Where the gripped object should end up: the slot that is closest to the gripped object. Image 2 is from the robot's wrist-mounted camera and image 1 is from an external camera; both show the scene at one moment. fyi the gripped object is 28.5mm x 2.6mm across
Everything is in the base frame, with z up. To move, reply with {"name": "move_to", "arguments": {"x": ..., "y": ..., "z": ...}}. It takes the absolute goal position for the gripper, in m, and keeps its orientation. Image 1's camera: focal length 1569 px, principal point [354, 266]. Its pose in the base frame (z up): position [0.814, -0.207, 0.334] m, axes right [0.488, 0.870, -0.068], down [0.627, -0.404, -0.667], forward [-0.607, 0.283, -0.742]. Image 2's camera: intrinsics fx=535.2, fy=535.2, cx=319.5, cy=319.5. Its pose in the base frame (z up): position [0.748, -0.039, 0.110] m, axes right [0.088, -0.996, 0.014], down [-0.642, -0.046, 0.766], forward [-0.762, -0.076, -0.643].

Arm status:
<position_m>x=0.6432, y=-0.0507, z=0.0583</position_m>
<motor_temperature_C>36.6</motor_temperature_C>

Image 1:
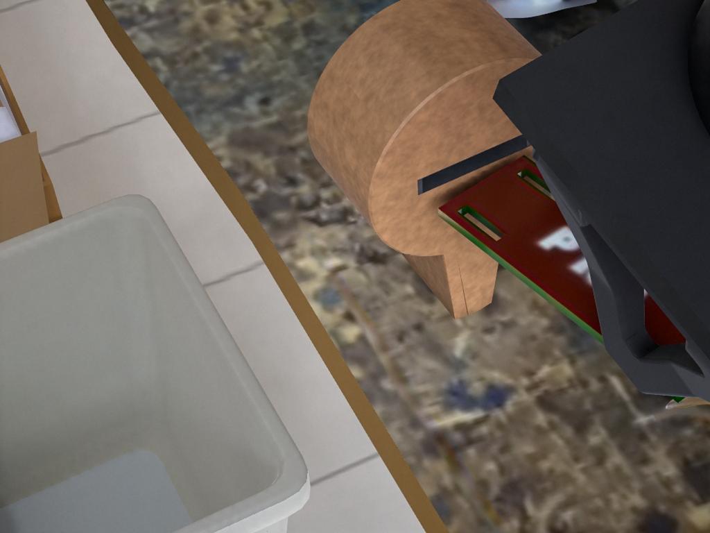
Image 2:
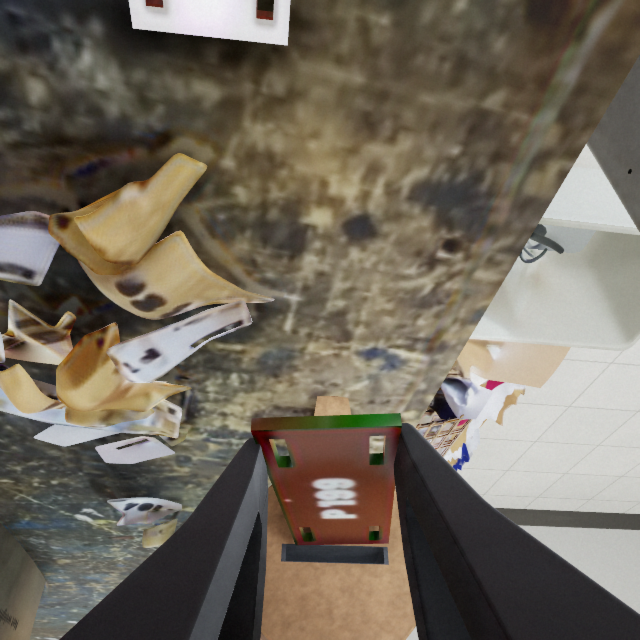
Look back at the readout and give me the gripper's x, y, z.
x=0.6432, y=-0.0507, z=0.0583
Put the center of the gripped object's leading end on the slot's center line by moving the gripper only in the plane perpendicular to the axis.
{"name": "move_to", "arguments": {"x": 0.6432, "y": -0.0491, "z": 0.0609}}
